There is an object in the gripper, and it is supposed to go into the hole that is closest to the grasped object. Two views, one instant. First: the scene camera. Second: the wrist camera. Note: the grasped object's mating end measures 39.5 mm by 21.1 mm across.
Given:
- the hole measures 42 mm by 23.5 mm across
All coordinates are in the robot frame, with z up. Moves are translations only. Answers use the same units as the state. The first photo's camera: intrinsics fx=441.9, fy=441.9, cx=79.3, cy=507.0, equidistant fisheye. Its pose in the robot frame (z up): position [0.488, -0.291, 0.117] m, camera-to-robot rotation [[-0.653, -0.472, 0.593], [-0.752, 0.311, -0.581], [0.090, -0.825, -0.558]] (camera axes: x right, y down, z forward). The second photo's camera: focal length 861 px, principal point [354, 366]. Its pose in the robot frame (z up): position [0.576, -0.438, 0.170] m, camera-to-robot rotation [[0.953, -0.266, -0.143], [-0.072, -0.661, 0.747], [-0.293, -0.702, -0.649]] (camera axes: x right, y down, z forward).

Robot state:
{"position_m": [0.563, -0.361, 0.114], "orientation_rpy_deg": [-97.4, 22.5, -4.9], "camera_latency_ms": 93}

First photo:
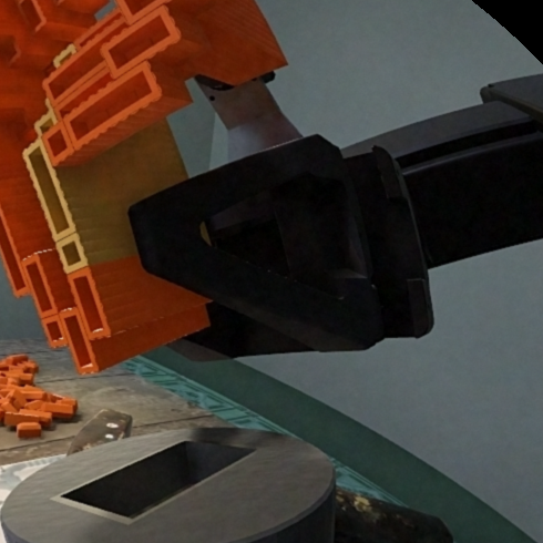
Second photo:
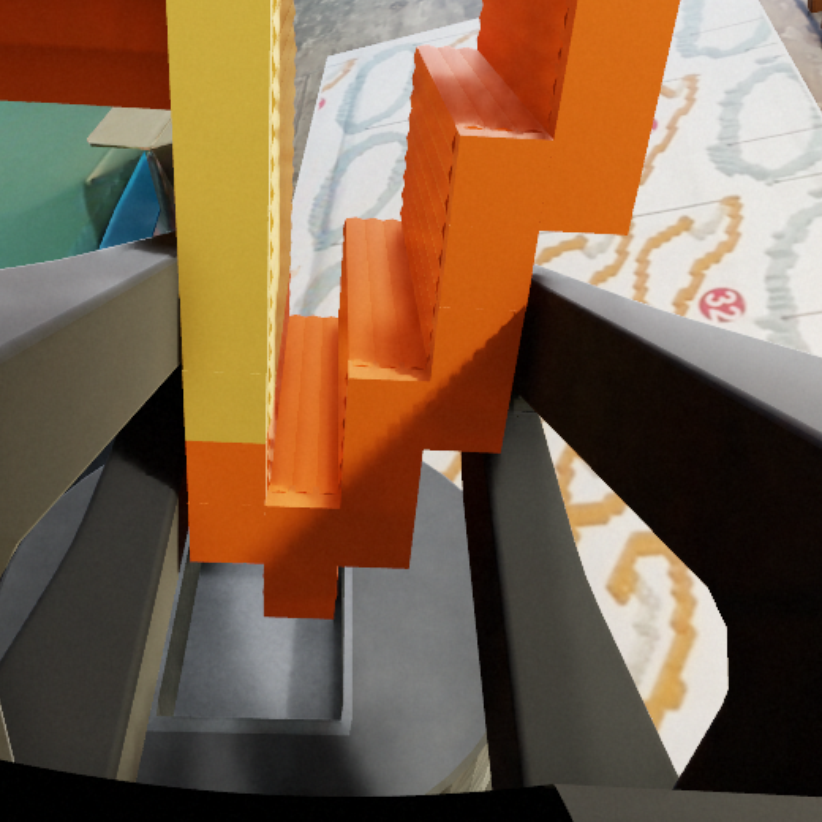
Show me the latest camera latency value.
93 ms
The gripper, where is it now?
[0.563, -0.361, 0.114]
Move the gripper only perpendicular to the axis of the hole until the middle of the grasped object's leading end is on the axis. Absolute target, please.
[0.558, -0.352, 0.115]
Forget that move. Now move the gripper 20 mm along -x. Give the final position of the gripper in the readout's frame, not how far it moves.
[0.543, -0.361, 0.114]
